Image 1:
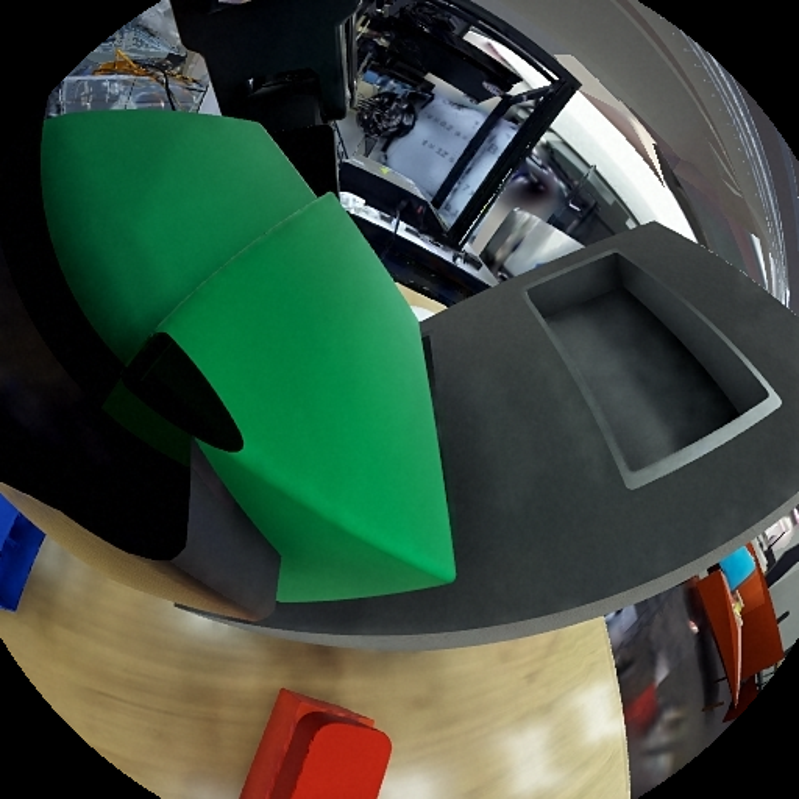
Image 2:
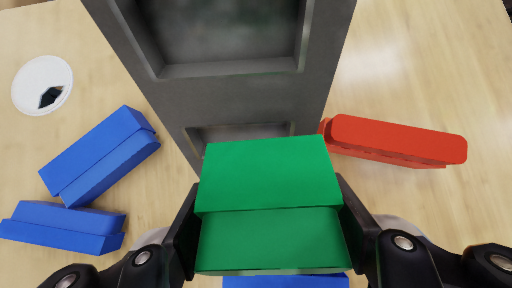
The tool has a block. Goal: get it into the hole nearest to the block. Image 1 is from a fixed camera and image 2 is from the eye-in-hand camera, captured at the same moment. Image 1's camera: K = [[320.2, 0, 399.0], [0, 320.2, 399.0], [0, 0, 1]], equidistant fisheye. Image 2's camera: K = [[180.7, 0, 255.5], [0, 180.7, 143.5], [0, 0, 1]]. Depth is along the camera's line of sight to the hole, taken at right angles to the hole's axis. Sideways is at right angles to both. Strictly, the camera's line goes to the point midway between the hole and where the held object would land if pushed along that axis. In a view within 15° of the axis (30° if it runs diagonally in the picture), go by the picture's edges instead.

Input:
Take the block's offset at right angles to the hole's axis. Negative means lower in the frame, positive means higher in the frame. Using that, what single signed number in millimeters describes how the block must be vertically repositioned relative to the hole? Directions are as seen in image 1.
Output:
+3.3 mm
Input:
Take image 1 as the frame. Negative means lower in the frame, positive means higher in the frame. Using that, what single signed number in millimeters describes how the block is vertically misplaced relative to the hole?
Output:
-3.3 mm
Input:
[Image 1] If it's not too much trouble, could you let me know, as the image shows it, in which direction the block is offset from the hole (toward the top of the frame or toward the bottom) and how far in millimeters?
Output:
Toward the bottom of the frame, 3.3 mm
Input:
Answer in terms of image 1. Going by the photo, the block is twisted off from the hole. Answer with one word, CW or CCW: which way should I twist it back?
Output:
CW
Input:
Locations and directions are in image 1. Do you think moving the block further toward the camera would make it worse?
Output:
Yes
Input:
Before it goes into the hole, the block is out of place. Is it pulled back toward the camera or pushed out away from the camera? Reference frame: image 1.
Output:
Pulled back
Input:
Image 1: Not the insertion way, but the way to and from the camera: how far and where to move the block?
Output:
18.2 mm farther from the camera
